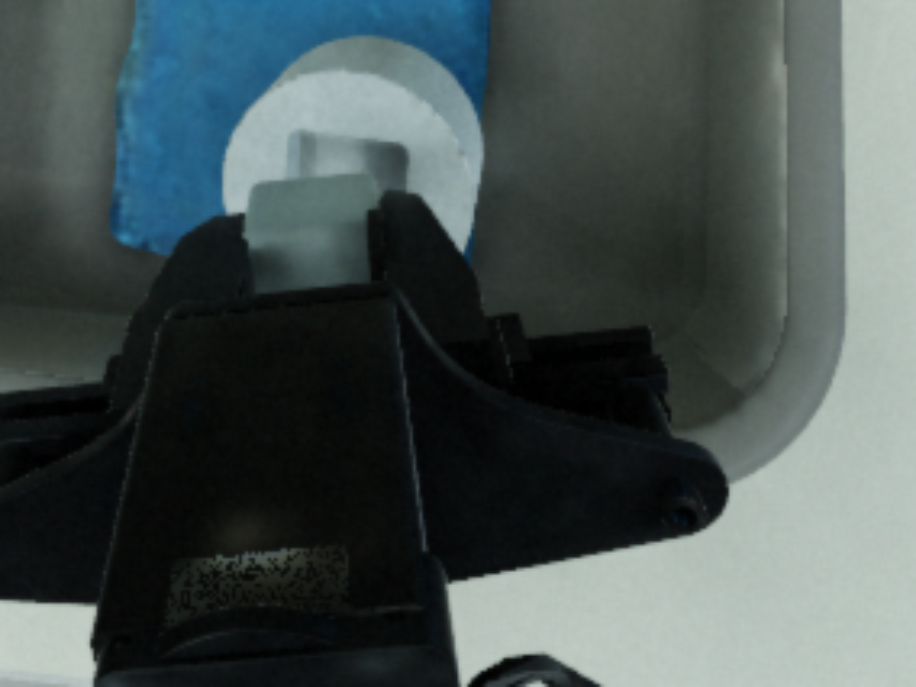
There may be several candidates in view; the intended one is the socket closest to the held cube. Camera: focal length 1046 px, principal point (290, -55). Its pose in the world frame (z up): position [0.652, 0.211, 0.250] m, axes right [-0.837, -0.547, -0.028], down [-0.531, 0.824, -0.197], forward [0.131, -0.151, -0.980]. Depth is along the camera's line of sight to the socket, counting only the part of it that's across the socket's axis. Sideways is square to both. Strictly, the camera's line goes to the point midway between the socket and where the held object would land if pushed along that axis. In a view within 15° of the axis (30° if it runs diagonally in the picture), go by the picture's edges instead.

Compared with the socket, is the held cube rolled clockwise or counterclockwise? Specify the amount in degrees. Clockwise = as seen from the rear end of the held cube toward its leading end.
counterclockwise, 9.9 degrees

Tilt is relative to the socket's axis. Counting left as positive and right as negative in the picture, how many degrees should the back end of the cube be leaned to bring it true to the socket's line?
11.3°

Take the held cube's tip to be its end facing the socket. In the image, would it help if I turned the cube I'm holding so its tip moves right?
Yes

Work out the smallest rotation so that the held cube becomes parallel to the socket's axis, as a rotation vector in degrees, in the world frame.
[-4, 10, -4]

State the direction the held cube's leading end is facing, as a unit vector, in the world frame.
[0.19, -0.31, -0.93]

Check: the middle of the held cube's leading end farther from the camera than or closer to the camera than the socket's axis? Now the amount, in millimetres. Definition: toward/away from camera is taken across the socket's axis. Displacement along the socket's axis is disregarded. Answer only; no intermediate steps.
closer, 3.7 mm

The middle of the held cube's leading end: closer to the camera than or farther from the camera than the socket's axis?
closer

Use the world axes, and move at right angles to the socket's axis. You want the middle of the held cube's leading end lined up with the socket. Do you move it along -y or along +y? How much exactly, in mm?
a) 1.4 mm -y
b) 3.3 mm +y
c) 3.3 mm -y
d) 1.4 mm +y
b

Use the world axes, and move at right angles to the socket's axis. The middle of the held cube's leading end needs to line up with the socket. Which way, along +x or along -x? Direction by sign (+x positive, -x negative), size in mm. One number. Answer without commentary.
-1.4

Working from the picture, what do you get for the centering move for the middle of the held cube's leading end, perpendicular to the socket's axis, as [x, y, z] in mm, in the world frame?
[-1.4, 3.3, -1.3]
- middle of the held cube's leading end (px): (318, 232)
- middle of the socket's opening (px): (344, 195)
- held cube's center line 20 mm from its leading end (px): (317, 283)
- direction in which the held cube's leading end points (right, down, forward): [0.04, -0.18, 0.98]
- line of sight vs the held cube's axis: 25.5 degrees
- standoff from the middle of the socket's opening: 30.3 mm
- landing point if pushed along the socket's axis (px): (346, 179)
